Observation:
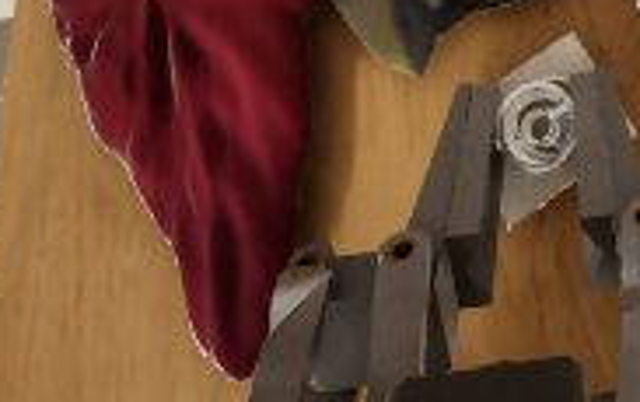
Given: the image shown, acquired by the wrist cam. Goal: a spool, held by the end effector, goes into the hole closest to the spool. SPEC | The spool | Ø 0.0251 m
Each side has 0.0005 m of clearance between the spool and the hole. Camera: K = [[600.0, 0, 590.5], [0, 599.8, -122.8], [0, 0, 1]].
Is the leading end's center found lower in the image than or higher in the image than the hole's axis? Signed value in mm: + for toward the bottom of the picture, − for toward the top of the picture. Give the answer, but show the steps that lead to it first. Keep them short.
Leading end at [542, 129], hole at [550, 115]
Gap along the axis ≈ 2.6 mm
Pushed straight in, it lands at [542, 129]
Its miss has a component of 13.1 px toward the bottom of the picture
Scale that way ≈ 3.14 px/mm
Offset = 13.1 / 3.14 = 4.2 mm
Final answer: 4.2
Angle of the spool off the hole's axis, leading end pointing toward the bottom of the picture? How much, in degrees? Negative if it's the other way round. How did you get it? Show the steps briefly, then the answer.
Leading end at [542, 129]
30 mm back along its center line: [537, 125]
If it were straight, that would be at [539, 131]
The difference has a component of 5.8 px toward the top of the picture
At about 3.7 px/mm, that's 5.8 / 3.7 = 1.6 mm
Its tail end leans asin(1.6 / 30) = 3° that way, so its leading end points toward the bottom of the picture
Final answer: 3
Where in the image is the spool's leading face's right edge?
[579, 129]
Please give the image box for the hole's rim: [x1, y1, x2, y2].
[512, 76, 588, 157]
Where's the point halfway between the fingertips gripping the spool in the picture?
[537, 110]
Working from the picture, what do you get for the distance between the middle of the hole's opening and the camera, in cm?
22.4 cm
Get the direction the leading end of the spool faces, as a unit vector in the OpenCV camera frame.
[-0.02, 0.42, 0.91]
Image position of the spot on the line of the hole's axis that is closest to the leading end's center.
[550, 116]
